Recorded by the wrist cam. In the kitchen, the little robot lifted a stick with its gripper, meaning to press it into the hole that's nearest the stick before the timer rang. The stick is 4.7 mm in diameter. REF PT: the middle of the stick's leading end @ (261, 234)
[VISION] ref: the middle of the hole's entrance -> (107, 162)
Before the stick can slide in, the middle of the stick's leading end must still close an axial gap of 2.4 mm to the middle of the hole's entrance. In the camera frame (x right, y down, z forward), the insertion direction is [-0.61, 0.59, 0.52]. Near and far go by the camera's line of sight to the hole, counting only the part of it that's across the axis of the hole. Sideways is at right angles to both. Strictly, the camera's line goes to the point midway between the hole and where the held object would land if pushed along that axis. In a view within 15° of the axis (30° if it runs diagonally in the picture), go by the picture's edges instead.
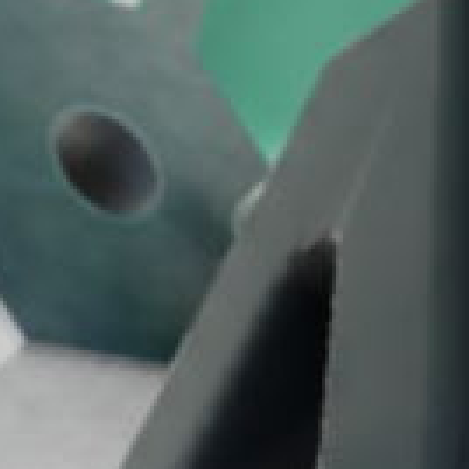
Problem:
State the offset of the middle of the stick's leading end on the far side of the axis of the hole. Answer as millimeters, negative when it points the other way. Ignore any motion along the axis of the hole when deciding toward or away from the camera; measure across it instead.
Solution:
4
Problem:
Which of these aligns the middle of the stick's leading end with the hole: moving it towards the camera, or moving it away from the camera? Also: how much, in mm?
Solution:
4 mm towards
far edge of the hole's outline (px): (138, 138)
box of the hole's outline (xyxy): [56, 111, 157, 215]
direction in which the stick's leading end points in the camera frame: [-0.53, 0.55, 0.64]
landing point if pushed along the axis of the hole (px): (238, 253)
